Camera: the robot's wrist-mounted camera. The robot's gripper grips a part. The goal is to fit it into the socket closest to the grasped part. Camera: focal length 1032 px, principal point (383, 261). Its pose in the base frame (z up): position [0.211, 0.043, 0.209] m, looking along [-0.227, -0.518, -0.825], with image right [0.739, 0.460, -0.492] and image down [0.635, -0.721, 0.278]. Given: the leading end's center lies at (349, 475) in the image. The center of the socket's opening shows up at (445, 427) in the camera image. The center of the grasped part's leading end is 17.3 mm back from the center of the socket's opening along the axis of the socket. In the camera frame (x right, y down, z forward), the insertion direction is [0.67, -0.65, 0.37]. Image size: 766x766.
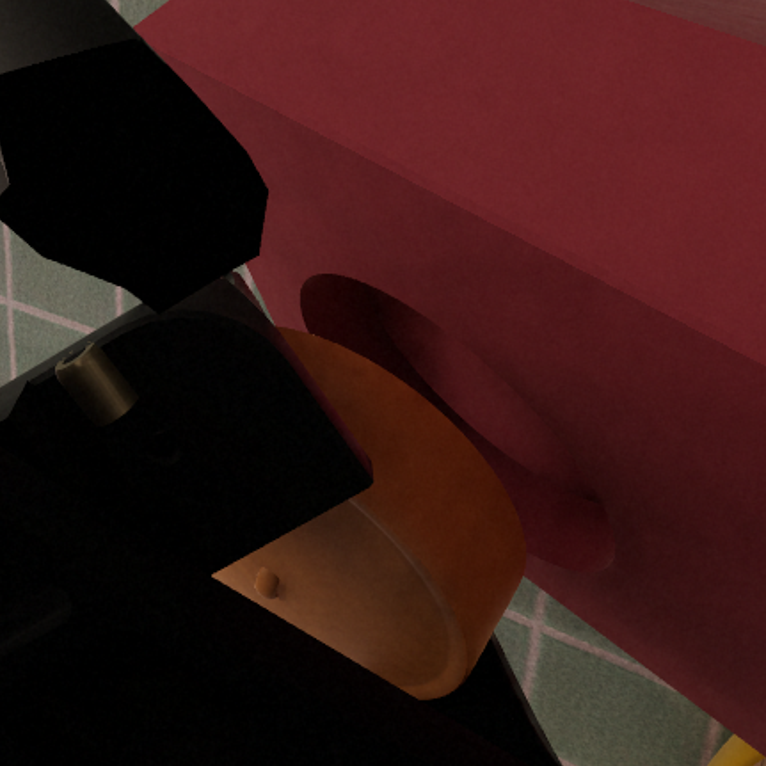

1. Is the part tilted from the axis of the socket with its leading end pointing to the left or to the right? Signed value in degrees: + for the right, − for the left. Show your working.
Leading end at (349, 475)
20 mm back along its center line: (275, 573)
If it were straight, that would be at (259, 571)
The difference has a component of 13.9 px to the right
At about 6.79 px/mm, that's 13.9 / 6.79 = 2.0 mm
Its back end leans asin(2.0 / 20) = 6° that way, so its leading end points to the left
Final answer: -6
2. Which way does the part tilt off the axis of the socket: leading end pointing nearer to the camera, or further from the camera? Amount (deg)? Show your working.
If it were straight, the part would be seen about 78° from end-on
It's seen about 62° from end-on
Its back end leans 78 - 62 = 16° nearer to the camera, so its leading end points further from the camera
Final answer: Further, 16 degrees
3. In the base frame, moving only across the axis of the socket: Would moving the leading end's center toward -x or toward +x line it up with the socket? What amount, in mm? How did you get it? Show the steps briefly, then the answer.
Move to the right ≈ 5.9 mm, along [0.99, -0.08, -0.06]
Move further from the camera ≈ 2.0 mm, along [-0.10, -0.81, -0.58]
x: 5.9 × 0.99 + 2.0 × -0.1 = 5.6 mm
Final answer: +x, 5.6 mm
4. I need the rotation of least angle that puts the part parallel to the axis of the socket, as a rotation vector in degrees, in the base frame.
[15, -6, -4]
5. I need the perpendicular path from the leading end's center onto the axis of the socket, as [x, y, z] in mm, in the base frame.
[5.7, -2.1, -1.5]
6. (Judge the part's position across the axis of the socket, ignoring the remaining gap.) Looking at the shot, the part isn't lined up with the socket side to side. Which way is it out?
Left
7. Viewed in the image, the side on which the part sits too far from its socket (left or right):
Left
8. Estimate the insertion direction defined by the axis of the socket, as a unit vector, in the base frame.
[0.00, 0.58, -0.81]
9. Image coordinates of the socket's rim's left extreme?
(300, 289)
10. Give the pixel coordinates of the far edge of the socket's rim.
(408, 462)
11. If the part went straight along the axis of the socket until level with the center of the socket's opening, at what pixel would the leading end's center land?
(421, 399)
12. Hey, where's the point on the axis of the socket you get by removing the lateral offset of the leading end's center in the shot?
(374, 503)
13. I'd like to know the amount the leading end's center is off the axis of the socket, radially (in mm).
6.3 mm
